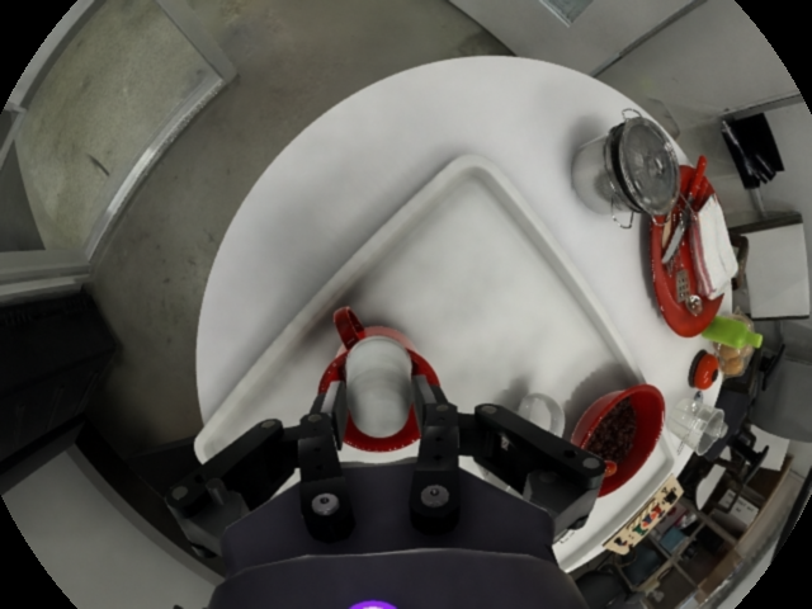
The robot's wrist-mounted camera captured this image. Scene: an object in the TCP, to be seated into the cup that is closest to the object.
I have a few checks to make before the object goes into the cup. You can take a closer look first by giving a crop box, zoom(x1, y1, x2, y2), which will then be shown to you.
zoom(230, 150, 540, 460)
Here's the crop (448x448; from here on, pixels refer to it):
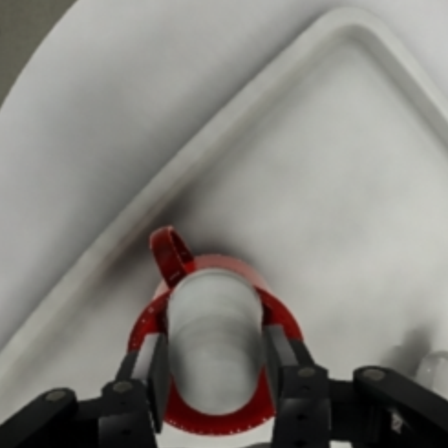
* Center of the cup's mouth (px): [217, 366]
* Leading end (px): [214, 312]
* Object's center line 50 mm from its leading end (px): [215, 358]
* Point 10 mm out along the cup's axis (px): [217, 375]
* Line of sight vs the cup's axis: 27°
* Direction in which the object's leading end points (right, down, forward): [-0.09, -0.15, 0.98]
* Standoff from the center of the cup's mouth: 2 mm
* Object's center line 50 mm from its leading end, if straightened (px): [216, 357]
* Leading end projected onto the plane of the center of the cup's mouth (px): [214, 311]
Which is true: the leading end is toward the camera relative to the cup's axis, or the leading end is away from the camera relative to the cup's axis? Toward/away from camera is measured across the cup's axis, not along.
Toward
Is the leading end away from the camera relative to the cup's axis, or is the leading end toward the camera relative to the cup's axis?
Toward
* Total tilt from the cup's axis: 0°
